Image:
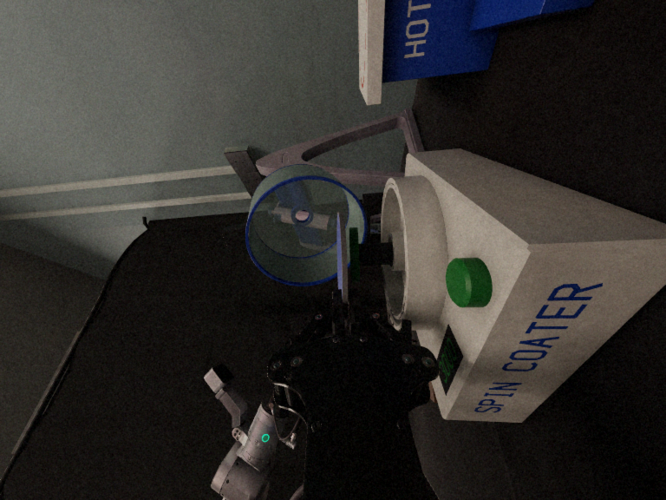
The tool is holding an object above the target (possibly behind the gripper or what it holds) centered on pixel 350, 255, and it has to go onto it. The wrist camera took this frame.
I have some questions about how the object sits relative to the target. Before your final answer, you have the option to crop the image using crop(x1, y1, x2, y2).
crop(270, 170, 460, 360)
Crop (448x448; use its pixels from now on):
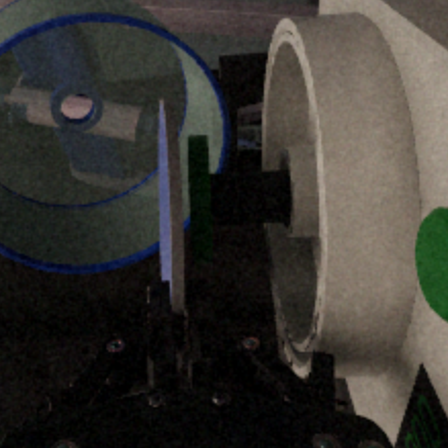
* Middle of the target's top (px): (190, 200)
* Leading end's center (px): (173, 231)
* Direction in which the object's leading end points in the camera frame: [1.00, -0.03, 0.01]
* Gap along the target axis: 7.8 mm
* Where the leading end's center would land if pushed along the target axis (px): (192, 230)

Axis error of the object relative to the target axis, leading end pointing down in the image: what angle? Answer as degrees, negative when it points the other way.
0.6

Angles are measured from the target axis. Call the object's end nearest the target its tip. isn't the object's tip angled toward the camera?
no

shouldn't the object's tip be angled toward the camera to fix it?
yes
